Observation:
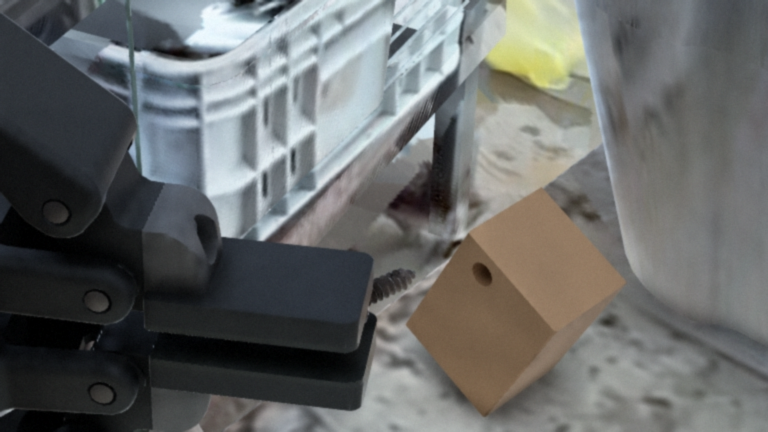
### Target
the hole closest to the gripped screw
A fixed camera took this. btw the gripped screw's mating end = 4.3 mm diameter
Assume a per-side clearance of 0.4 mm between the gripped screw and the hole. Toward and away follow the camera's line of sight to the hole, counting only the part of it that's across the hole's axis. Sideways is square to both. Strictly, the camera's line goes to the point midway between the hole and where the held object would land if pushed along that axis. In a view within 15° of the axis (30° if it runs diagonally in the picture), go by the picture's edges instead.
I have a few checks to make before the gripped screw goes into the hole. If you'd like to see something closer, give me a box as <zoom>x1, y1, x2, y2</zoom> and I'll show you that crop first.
<zoom>280, 100, 500, 320</zoom>
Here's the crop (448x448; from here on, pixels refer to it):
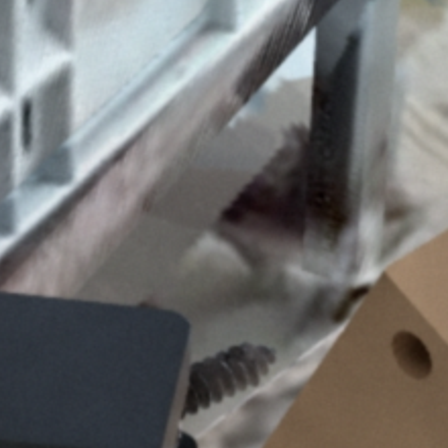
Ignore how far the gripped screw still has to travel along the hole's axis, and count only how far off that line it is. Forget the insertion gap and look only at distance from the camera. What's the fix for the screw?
Move it away from the camera.
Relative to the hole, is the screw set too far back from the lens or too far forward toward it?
Too far forward toward the lens, 7.0 mm.
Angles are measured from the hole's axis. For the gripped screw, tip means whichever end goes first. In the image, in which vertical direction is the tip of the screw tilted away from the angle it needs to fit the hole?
Down
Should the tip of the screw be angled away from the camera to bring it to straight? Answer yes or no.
yes
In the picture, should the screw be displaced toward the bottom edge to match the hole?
Yes
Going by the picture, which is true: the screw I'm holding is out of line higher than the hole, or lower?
higher
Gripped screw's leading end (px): (273, 353)
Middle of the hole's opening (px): (411, 355)
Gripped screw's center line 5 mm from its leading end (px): (229, 372)
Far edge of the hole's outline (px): (397, 363)
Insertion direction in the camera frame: [0.70, -0.41, 0.58]
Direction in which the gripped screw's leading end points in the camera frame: [0.79, -0.33, 0.51]
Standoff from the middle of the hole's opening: 18.8 mm
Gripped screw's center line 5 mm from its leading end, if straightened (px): (234, 377)
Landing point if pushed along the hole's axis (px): (410, 269)
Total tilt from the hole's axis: 8°
